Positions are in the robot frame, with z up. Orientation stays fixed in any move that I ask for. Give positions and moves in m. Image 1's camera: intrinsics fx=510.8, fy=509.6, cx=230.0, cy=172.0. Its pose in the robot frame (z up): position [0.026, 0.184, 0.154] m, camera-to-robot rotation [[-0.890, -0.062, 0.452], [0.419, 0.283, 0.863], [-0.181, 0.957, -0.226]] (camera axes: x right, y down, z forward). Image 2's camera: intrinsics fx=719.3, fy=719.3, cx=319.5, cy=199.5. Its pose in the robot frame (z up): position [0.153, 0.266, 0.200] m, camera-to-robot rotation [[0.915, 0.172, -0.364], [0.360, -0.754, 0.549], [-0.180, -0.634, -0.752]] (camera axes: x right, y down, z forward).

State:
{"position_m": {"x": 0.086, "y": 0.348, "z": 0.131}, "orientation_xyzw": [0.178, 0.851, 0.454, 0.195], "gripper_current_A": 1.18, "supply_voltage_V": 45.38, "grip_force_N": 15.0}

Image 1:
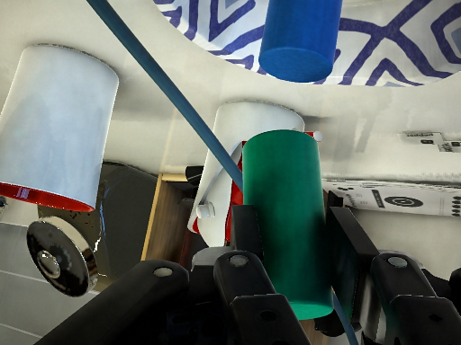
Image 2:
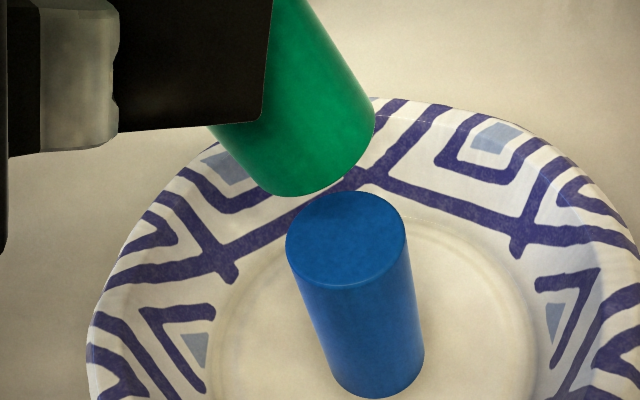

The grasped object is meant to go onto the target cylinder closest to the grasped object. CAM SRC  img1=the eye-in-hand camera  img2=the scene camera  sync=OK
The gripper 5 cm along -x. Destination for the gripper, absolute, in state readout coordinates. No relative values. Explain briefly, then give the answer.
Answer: Now at {"x": 0.086, "y": 0.348, "z": 0.131}
Move by {"x": -0.050, "y": 0.000, "z": 0.000}
x: 0.086 - 0.050 = 0.036
y: 0.348 + 0.000 = 0.348
z: 0.131 + 0.000 = 0.131
Answer: {"x": 0.036, "y": 0.348, "z": 0.131}

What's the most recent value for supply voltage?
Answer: 45.38 V

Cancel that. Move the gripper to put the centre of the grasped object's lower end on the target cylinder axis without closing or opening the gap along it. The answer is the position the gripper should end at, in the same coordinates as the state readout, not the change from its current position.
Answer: {"x": 0.086, "y": 0.350, "z": 0.131}
